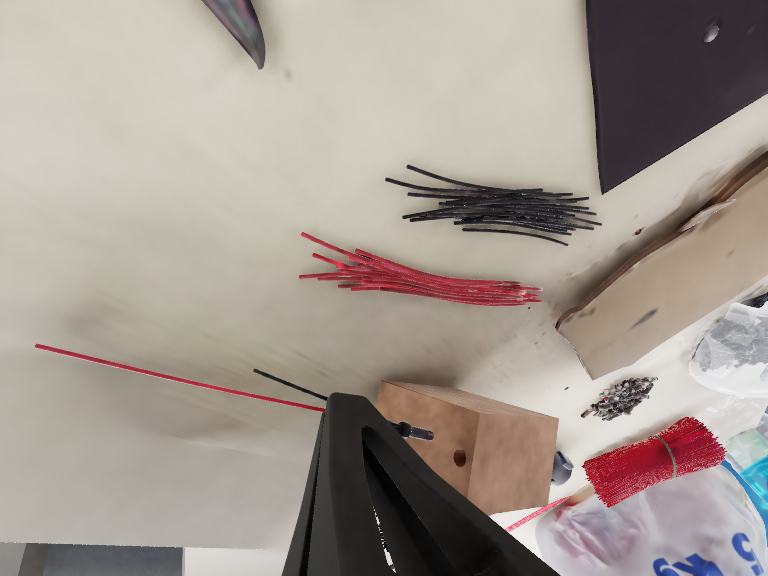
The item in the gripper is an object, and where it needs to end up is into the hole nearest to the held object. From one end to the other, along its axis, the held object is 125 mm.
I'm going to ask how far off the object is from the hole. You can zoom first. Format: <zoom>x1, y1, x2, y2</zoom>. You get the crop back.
<zoom>370, 390, 480, 500</zoom>
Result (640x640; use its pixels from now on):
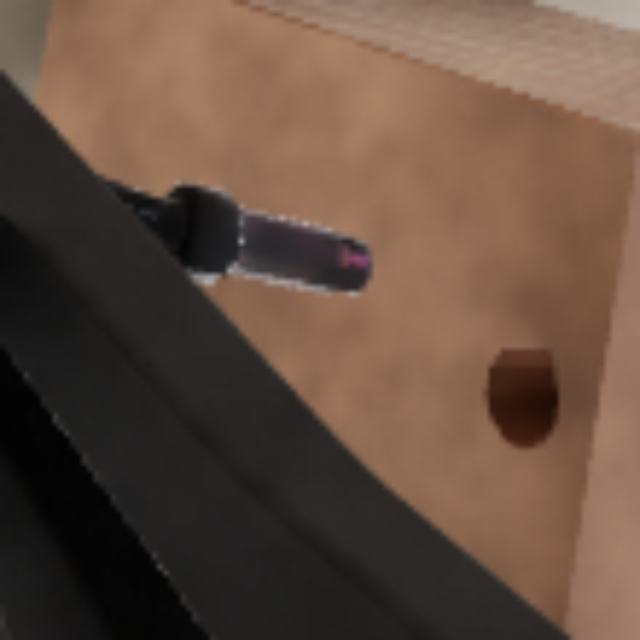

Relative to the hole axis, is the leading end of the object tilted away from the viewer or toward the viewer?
Toward

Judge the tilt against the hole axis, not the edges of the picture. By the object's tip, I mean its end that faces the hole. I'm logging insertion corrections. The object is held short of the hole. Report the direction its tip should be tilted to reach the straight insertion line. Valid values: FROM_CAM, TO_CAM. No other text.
FROM_CAM

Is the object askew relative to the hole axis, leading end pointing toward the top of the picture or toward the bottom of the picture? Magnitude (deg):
Down, 10 degrees

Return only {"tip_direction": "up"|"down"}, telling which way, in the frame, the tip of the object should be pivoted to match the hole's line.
{"tip_direction": "up"}
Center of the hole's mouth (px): (524, 392)
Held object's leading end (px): (361, 269)
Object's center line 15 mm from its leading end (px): (171, 223)
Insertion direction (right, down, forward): [0.79, 0.22, 0.57]
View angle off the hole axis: 43 degrees
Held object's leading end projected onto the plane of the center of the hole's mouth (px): (518, 271)
